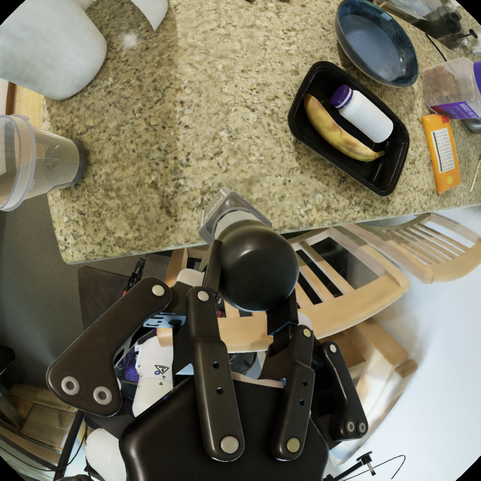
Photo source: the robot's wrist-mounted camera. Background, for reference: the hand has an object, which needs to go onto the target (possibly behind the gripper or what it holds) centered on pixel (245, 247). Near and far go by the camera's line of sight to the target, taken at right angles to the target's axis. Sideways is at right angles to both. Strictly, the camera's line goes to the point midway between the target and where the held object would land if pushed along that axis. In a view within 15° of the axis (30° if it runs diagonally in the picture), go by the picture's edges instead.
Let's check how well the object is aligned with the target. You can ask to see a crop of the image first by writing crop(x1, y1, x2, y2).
crop(220, 190, 320, 290)
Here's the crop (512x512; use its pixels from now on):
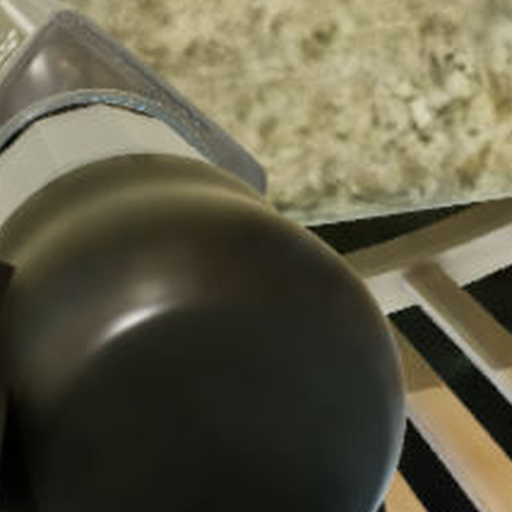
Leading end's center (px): (141, 322)
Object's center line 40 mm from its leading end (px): (213, 471)
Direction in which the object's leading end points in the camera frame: [-0.15, -0.32, 0.93]
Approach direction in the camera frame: [-0.14, -0.28, 0.95]
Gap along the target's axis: 3.5 mm
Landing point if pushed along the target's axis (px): (137, 314)
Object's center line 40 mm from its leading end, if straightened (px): (209, 454)

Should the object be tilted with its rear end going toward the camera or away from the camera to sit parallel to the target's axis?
Toward

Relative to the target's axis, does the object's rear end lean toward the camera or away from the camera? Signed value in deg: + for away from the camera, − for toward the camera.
3

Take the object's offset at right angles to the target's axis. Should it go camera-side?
Yes.
